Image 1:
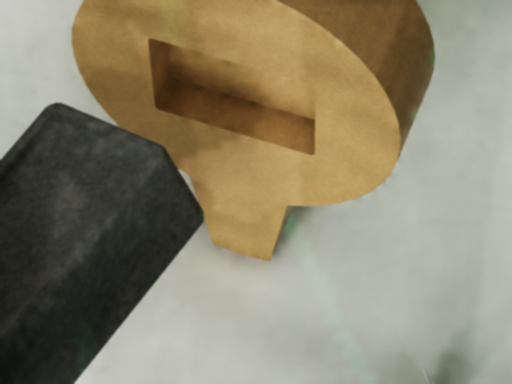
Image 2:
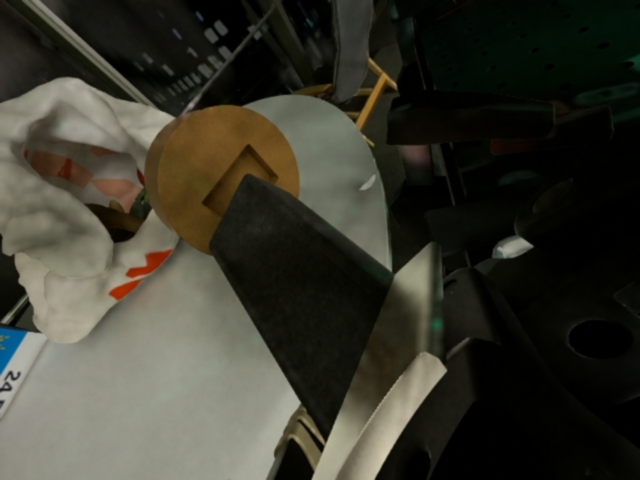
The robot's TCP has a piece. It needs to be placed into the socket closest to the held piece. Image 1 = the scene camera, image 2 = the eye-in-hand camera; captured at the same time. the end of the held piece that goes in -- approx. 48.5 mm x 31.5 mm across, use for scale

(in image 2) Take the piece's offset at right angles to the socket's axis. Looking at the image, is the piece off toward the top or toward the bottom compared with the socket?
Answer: It's off toward the bottom of the image.
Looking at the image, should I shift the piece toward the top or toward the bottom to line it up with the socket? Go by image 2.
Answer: Shift it toward the top of the image.
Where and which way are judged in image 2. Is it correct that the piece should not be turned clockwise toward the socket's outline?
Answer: No
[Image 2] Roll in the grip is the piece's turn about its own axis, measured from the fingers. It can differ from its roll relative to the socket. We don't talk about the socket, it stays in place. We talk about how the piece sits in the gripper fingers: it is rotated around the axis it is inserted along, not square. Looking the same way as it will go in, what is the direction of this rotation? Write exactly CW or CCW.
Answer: CCW
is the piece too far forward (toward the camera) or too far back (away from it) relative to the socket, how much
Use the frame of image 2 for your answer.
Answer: too far forward, 9.7 mm
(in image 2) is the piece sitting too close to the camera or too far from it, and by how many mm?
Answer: too close to the camera, 9.7 mm
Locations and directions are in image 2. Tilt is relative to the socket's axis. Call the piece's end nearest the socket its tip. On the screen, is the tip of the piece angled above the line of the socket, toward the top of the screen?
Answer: Yes
